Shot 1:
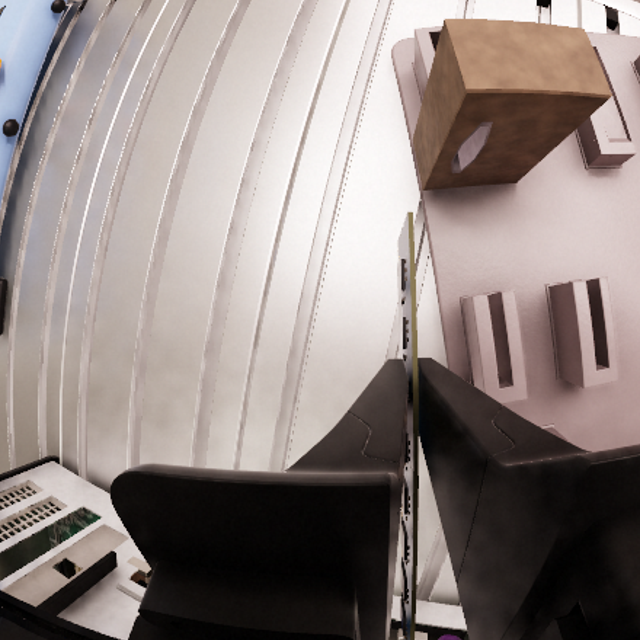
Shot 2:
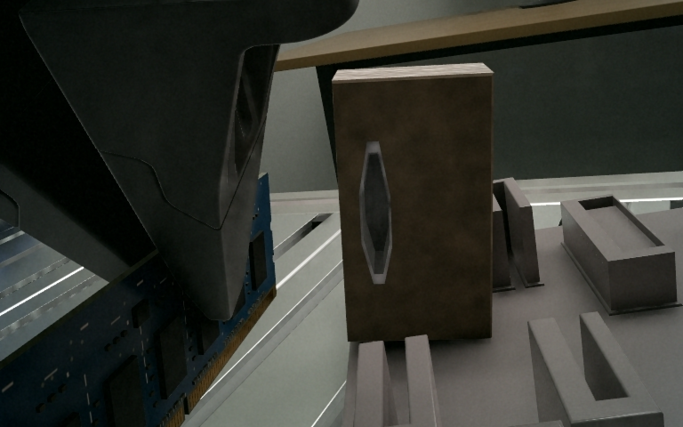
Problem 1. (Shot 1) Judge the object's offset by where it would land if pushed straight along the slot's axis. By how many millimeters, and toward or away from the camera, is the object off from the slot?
8.8 mm toward the camera.
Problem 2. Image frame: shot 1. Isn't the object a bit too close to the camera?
Yes
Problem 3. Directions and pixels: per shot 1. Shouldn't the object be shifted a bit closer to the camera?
No
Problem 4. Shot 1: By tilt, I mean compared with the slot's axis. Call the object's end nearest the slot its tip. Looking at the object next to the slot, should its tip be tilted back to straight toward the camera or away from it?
Its tip should be tilted back toward the camera.
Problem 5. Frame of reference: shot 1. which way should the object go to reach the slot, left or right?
right
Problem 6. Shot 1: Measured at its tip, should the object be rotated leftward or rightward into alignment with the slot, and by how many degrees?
Leftward, 6°
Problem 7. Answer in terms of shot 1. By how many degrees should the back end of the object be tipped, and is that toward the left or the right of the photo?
6°, toward the right.
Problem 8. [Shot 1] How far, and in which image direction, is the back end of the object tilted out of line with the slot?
6° to the left
